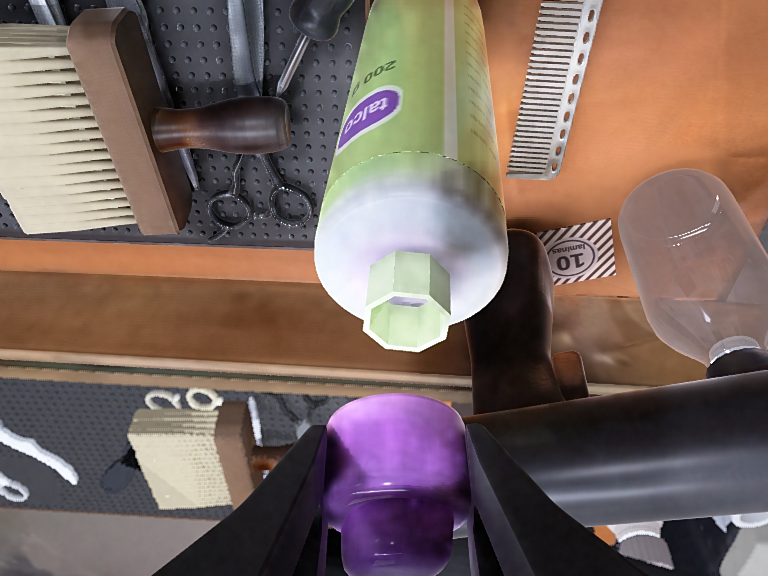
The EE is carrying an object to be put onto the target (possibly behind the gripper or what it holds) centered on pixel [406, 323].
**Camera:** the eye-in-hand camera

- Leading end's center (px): (395, 427)

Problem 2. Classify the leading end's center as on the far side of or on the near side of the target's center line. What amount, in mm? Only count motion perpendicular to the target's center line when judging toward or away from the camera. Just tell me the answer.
Near side, 6.5 mm

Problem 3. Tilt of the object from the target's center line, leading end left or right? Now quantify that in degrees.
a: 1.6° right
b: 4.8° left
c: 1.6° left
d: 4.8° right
b

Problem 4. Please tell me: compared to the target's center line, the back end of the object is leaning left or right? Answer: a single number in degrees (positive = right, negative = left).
4.8
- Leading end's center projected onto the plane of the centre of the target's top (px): (403, 304)

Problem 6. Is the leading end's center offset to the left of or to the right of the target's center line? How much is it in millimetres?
Left, 0.9 mm

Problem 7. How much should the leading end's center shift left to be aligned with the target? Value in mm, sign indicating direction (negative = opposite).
-0.9
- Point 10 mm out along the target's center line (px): (404, 354)
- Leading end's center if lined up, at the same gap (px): (398, 445)
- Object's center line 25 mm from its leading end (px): (398, 558)

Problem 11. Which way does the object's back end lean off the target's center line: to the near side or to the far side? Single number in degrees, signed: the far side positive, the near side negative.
3.9

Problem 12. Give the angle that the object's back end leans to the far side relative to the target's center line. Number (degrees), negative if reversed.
3.9
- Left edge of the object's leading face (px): (325, 427)
